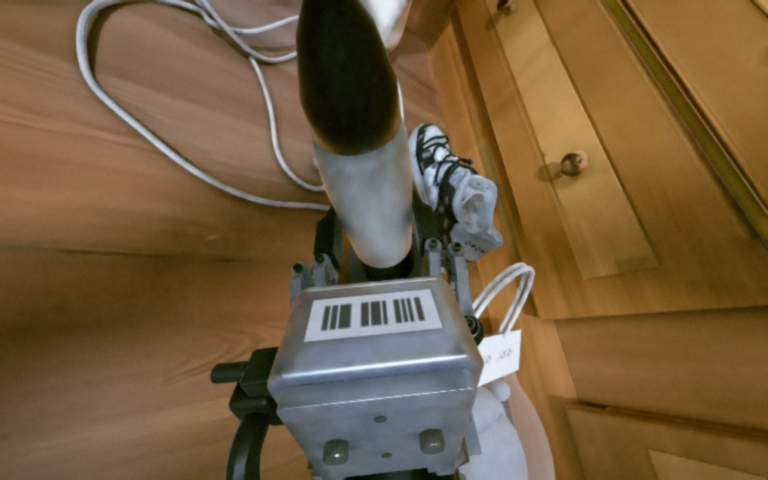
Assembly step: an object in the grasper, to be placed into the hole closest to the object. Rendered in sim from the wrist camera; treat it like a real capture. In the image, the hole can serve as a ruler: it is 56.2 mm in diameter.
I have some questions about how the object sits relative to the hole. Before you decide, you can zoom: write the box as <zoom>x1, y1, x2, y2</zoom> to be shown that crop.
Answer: <zoom>230, 0, 610, 380</zoom>
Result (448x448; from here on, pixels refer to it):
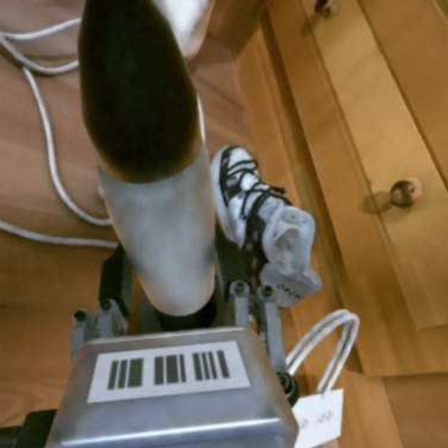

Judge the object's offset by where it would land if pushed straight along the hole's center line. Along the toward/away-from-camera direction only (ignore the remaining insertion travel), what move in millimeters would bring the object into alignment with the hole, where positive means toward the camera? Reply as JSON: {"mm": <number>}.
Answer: {"mm": 6}

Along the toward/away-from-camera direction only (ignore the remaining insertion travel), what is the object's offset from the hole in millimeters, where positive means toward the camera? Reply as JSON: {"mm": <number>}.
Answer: {"mm": -6}

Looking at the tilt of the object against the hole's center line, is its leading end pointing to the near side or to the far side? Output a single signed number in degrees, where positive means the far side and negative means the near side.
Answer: 1.0

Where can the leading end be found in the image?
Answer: [180, 286]

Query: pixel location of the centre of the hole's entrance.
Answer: [185, 306]

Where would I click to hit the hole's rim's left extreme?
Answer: [154, 313]

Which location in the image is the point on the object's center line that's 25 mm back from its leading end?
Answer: [176, 270]

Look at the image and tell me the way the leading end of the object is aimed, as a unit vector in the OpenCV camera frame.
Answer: [0.10, 0.46, 0.88]

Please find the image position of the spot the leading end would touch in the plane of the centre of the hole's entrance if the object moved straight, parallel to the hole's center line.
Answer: [183, 301]
